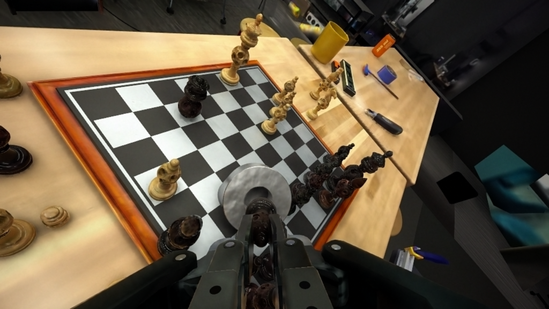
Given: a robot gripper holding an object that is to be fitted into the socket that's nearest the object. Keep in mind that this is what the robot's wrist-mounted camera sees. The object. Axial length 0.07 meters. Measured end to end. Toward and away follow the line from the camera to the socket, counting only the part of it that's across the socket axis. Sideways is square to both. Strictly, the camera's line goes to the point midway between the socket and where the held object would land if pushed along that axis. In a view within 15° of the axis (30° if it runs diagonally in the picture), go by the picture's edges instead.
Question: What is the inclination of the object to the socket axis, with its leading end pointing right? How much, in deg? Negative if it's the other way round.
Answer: 5.8

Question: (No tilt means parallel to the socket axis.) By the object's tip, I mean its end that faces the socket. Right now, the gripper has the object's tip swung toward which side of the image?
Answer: Right

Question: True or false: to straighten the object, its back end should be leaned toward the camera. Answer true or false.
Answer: false

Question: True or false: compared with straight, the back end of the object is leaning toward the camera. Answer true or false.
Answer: true

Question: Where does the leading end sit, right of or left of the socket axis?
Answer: left

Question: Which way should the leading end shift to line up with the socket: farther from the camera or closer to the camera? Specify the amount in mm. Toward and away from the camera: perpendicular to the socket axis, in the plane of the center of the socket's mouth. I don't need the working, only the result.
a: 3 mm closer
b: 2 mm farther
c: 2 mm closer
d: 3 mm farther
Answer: c

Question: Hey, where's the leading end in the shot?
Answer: [261, 212]

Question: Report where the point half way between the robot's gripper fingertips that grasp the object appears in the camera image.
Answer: [260, 229]

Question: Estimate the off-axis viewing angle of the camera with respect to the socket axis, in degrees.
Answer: 18.3

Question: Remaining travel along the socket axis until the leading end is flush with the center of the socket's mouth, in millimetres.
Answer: Can't tell exactly from this far: roughly 11 to 34 mm. A closer look would help.

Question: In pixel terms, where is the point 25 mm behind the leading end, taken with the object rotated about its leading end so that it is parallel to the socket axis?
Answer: [266, 223]

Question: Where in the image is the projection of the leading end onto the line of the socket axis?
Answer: [263, 209]

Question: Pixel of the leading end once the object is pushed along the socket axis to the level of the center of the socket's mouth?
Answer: [256, 203]
